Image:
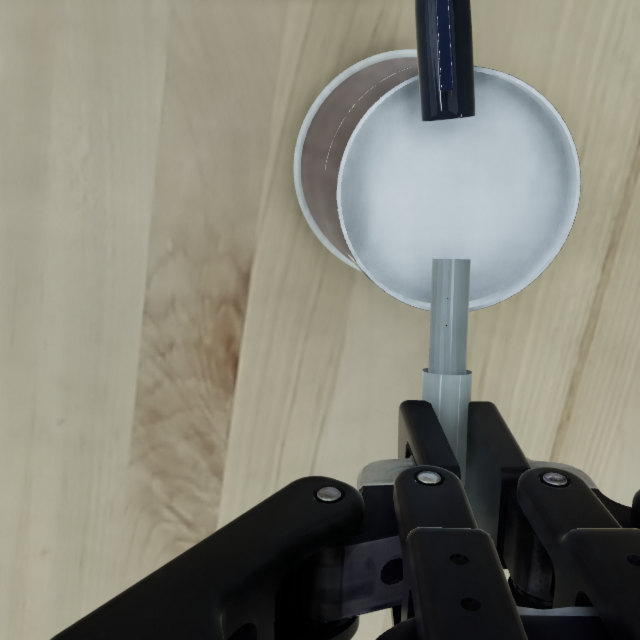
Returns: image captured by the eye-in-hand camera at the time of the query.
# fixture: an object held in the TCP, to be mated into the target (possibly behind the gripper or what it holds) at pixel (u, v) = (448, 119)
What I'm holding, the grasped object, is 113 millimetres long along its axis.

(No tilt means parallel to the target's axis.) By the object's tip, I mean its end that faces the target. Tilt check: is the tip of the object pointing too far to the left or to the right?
right
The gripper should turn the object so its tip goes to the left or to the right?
So the tip goes to the left.
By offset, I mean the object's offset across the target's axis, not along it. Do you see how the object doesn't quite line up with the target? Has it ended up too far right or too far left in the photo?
It's ended up too far left.
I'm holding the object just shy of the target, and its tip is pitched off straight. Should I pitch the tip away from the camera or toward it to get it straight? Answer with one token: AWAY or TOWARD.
TOWARD
